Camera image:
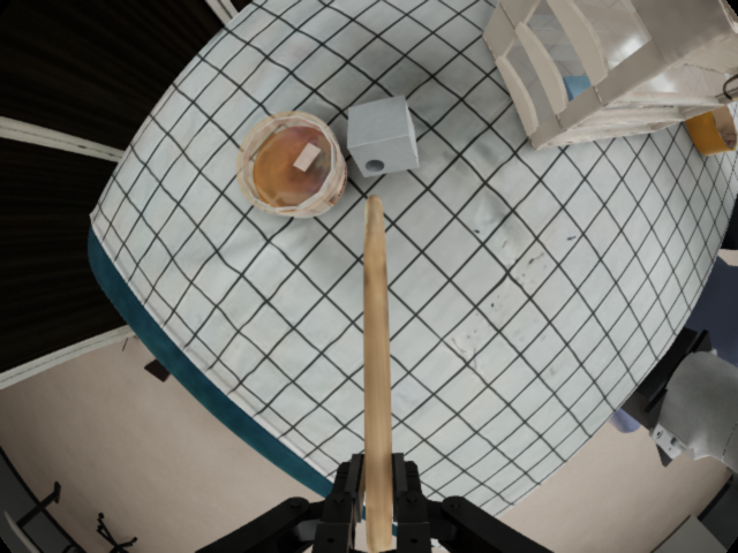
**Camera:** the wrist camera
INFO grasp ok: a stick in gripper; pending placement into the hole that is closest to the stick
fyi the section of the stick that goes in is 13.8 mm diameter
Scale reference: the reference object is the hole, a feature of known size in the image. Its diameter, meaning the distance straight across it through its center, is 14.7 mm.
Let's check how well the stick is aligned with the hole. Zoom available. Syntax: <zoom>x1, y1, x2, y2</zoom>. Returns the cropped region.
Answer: <zoom>310, 130, 460, 280</zoom>
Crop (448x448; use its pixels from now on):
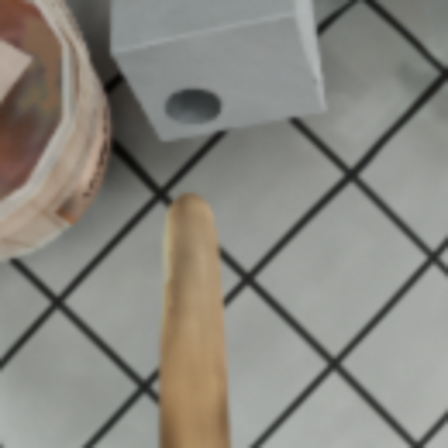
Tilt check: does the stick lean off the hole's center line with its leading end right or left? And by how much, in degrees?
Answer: 0°
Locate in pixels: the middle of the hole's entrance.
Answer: [193, 107]
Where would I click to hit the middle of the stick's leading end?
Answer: [189, 200]
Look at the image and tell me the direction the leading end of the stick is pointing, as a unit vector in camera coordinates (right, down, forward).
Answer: [-0.01, -0.94, 0.35]
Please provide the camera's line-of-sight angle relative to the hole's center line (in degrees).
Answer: 51
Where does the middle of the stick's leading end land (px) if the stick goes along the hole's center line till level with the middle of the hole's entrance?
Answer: [187, 105]
